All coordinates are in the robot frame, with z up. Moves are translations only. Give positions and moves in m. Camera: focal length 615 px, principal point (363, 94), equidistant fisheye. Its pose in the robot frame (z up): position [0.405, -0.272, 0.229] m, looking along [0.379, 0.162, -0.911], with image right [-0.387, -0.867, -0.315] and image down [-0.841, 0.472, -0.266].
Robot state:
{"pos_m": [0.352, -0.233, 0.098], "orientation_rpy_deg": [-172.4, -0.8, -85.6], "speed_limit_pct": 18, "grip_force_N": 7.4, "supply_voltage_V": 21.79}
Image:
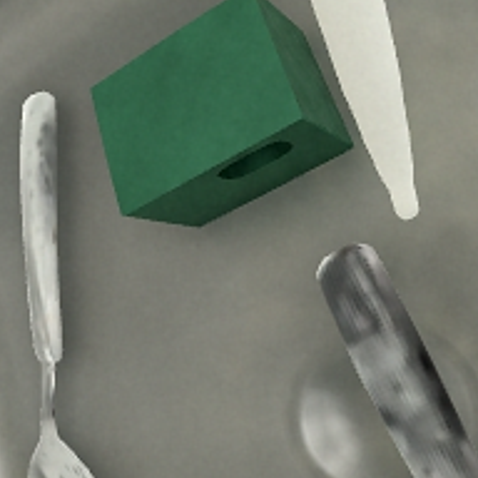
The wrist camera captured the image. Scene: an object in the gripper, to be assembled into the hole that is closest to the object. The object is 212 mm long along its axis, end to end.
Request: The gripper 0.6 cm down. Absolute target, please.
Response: [0.352, -0.233, 0.092]
